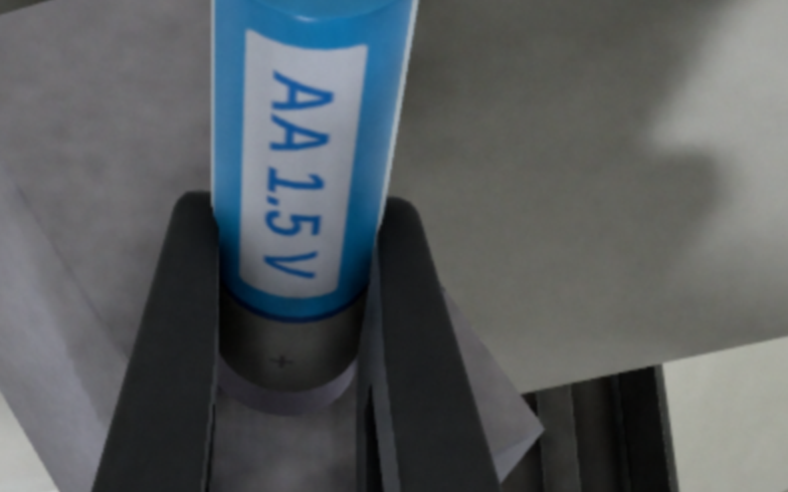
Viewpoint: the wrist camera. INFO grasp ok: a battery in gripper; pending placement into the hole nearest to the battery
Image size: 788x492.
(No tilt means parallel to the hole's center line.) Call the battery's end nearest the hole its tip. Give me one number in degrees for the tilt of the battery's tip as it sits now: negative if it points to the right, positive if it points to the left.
-10°
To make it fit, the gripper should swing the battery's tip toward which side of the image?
Left
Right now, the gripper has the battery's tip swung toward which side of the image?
Right
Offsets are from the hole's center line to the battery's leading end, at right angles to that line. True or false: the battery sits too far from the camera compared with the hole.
False
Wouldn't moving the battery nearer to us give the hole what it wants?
No
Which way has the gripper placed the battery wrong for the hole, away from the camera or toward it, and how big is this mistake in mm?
Toward the camera, 1.9 mm.
